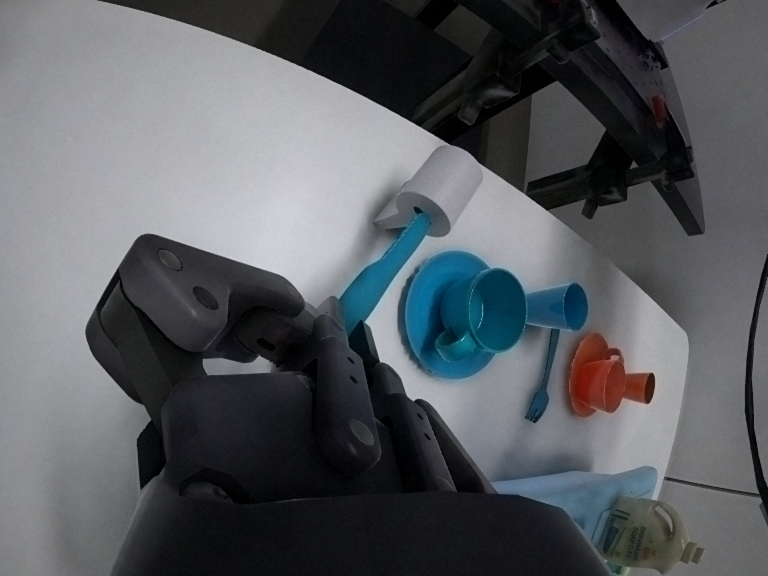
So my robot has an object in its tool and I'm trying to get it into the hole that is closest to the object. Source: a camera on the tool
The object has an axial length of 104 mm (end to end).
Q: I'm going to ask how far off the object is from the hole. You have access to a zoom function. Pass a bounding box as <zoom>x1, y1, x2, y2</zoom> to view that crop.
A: <zoom>380, 190, 480, 290</zoom>
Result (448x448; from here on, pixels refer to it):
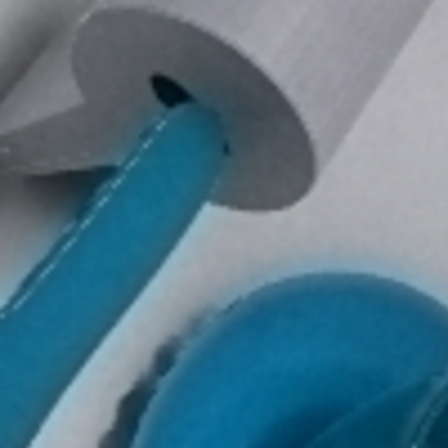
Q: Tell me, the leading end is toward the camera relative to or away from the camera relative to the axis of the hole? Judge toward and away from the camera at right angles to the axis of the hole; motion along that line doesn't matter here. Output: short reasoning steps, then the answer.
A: Leading end at [213, 116], hole at [190, 115]
Gap along the axis ≈ 2.1 mm
Pushed straight in, it lands at [221, 104]
Its miss has a component of 26.6 px toward the camera
Scale that way ≈ 4.17 px/mm
Offset = 26.6 / 4.17 = 6.4 mm
Answer: Toward
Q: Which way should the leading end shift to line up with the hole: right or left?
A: Left
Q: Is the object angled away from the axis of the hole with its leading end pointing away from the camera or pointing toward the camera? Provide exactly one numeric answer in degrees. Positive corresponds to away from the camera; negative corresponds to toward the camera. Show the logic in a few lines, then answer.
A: If it were straight, the object would be seen about 57° from end-on
It's seen about 46° from end-on
Its back end leans 57 - 46 = 11° toward the camera, so its leading end points away from the camera
Answer: 11
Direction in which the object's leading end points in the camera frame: [0.51, -0.69, 0.50]
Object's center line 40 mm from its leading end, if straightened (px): [43, 355]
